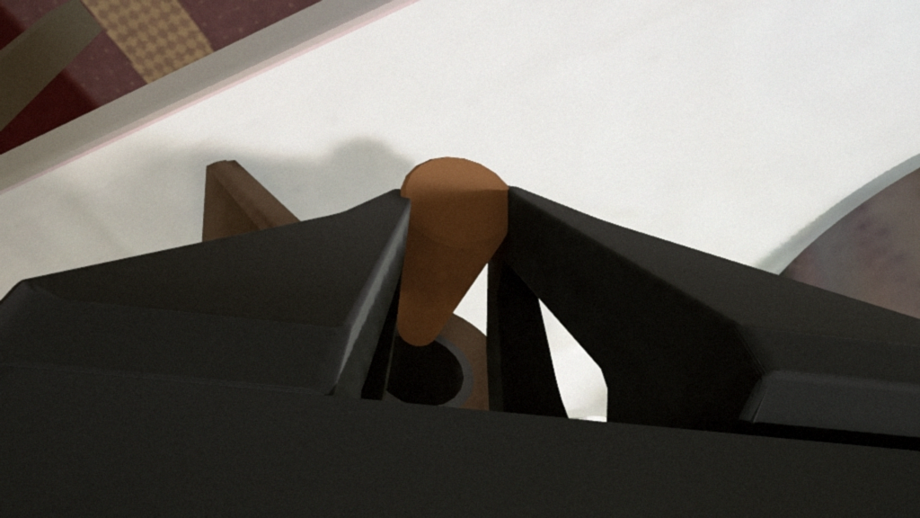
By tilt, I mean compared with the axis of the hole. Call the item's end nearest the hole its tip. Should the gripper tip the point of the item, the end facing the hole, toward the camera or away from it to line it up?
Toward the camera
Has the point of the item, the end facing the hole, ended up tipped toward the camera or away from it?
Away from it
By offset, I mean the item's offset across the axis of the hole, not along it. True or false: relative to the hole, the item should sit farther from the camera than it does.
False
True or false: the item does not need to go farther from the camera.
True
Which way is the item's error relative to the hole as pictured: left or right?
Left
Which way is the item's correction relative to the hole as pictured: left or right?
Right
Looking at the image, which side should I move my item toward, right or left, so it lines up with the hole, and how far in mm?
Right, 2.7 mm
